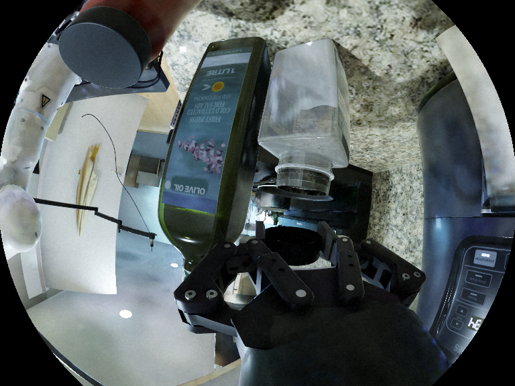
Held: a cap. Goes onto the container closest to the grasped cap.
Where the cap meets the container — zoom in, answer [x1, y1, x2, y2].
[210, 150, 340, 280]
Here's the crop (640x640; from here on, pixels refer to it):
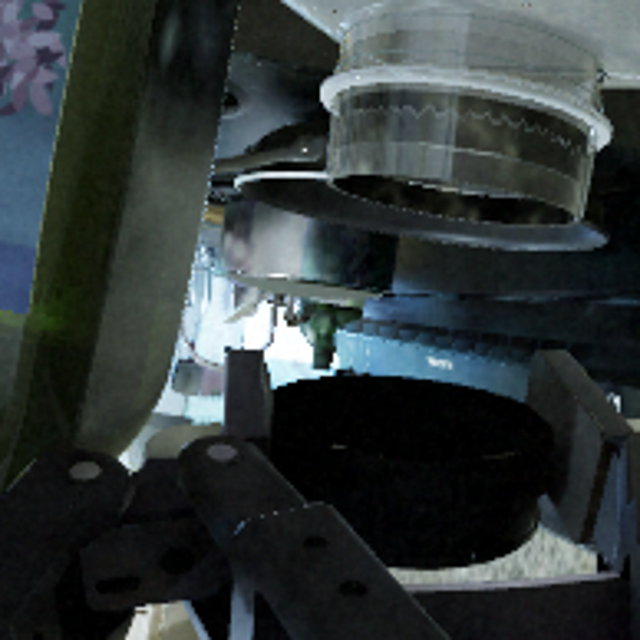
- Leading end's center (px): x=406, y=411
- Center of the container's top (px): x=453, y=204
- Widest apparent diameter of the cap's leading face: 297 px
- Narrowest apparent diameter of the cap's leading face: 84 px
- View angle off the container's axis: 82 degrees
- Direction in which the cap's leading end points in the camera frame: [0.07, -1.00, -0.07]
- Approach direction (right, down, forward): [0.16, -0.98, 0.10]
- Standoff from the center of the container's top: 39.0 mm
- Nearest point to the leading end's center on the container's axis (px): x=420, y=413
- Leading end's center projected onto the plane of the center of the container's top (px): x=439, y=201
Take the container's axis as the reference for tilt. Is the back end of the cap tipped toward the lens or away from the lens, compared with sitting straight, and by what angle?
Away from the lens, 11°
